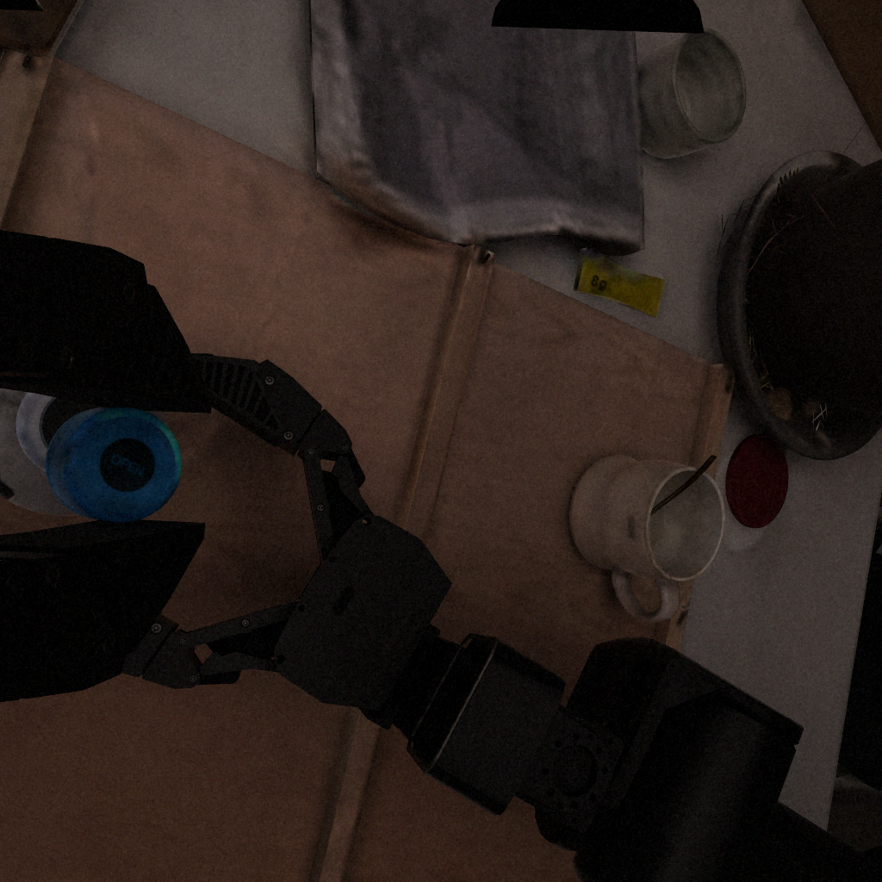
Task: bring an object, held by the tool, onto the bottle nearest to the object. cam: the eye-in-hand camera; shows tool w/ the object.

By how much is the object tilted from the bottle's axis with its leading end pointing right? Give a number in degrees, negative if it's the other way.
-11

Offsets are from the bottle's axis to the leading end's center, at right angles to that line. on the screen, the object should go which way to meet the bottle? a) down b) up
b

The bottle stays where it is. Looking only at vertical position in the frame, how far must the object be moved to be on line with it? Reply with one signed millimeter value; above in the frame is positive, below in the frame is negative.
+10 mm

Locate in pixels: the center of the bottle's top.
[84, 426]

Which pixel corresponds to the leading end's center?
[106, 463]

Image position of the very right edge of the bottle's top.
[131, 426]

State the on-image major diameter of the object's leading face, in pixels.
117

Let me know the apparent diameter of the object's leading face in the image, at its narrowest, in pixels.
111

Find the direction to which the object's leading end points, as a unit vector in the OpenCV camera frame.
[-0.67, 0.00, 0.74]

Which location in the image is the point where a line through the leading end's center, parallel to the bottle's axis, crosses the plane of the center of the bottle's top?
[101, 460]

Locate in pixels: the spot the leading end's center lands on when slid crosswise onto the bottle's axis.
[89, 427]
